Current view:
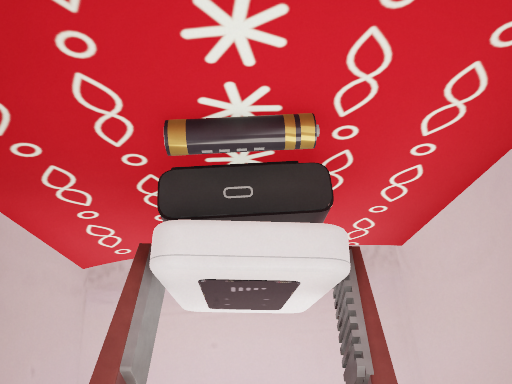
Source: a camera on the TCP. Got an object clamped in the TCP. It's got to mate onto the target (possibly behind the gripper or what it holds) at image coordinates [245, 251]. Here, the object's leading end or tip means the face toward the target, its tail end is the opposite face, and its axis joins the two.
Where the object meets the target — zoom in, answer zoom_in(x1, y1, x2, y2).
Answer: zoom_in(100, 84, 400, 384)
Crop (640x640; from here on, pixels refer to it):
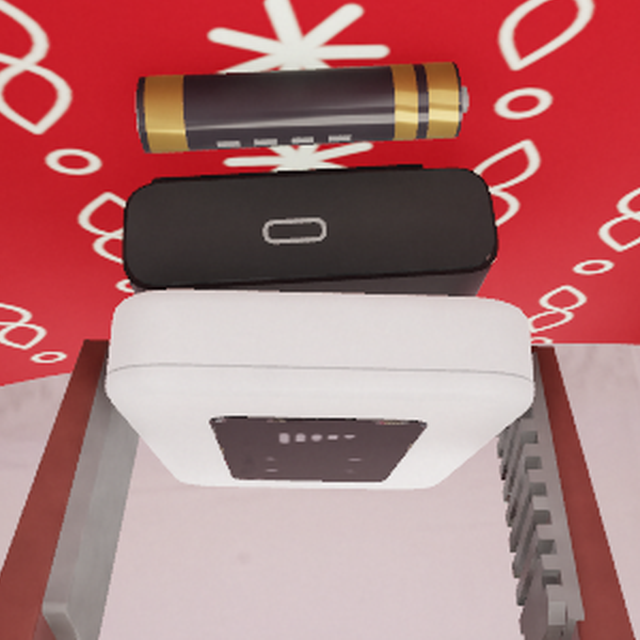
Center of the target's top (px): [309, 356]
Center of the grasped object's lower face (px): [314, 375]
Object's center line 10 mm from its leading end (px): [313, 431]
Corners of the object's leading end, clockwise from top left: [103, 282], [542, 294], [433, 428], [182, 423]
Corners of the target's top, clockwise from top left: [131, 289], [489, 272], [422, 400], [191, 412]
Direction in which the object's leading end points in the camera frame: [0.01, -0.92, 0.39]
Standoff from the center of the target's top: 4.6 mm
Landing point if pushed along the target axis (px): [313, 351]
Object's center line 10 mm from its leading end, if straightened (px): [317, 431]
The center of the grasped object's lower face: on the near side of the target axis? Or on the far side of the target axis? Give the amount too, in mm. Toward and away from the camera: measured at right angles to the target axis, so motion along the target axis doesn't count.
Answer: Near side, 3.4 mm
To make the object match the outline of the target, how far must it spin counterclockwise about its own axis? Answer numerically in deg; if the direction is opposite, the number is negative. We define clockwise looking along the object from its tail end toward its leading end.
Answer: +0.8
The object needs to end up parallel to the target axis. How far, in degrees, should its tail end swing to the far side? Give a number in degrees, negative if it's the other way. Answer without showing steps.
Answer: -1.3
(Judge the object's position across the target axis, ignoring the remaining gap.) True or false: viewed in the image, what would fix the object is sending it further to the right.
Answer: False
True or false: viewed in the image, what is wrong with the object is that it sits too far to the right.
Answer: True
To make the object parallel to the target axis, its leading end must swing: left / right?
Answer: Left
